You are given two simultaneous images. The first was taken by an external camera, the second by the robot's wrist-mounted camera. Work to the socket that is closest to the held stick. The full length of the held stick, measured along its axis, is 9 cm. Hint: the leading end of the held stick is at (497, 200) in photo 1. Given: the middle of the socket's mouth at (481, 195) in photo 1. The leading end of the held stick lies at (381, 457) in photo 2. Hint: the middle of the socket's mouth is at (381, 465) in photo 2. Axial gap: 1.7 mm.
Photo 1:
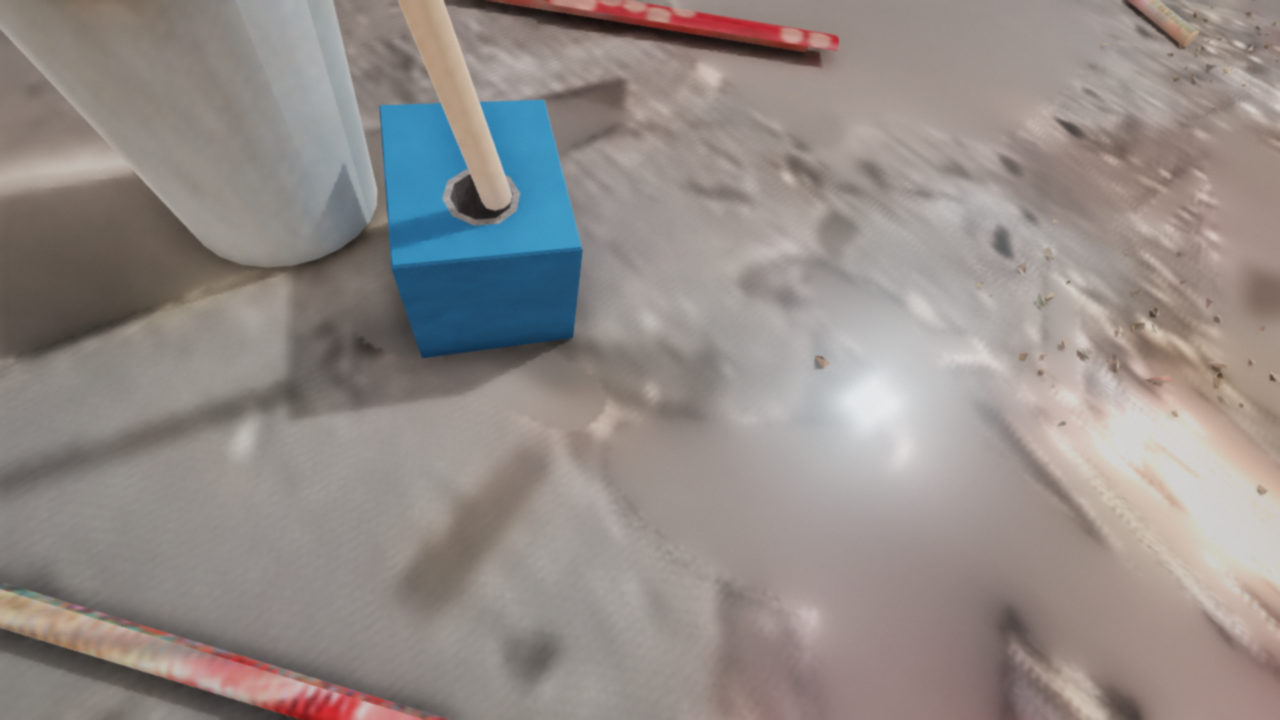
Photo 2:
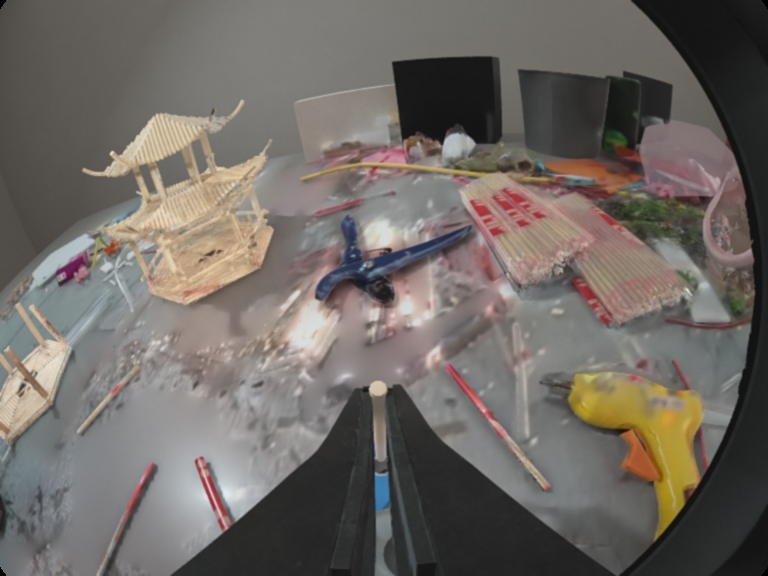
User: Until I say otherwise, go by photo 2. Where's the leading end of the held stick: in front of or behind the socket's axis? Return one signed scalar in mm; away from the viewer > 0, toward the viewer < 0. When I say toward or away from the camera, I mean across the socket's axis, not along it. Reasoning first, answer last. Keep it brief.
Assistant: Photo 2: leading end at (381, 457), socket at (381, 465)
Photo 1: leading end at (497, 200), socket at (481, 195)
Let g be the gap along the axis, d the offset away from photo 2's camera, and s the offset to the right in photo 2
s ≈ 1.1 mm
In photo 2 it looks 3.9 mm out along the axis: 0.39 g + 0.92 d - 0.01 s = 3.9
In photo 1 it looks -0.8 mm out along the axis: 0.69 g - 0.39 d - 0.61 s = -0.8
Solving: g = 1.8 mm, d = 3.5 mm
Answer: 3.5
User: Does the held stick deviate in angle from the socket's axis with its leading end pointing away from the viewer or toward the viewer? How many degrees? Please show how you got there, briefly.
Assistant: If it were straight, the held stick would be seen about 24° from end-on
It's seen about 12° from end-on
Its top leans 24 - 12 = 12° toward the viewer, so its leading end points away from the viewer
Answer: away, 12°
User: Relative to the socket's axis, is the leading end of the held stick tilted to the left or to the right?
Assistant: left
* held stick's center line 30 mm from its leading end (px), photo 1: (426, 13)
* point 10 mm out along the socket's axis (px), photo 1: (476, 148)
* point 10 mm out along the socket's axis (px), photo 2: (378, 458)
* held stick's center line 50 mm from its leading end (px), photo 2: (379, 430)
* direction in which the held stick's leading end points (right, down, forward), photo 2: [0.00, 0.67, 0.75]
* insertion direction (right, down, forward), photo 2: [0.13, 0.79, 0.60]
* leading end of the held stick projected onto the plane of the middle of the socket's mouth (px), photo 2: (381, 458)
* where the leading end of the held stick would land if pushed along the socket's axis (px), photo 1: (498, 208)
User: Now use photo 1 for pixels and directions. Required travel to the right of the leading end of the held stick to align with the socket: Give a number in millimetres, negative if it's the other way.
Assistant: -2.5
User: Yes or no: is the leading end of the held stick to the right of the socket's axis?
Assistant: yes
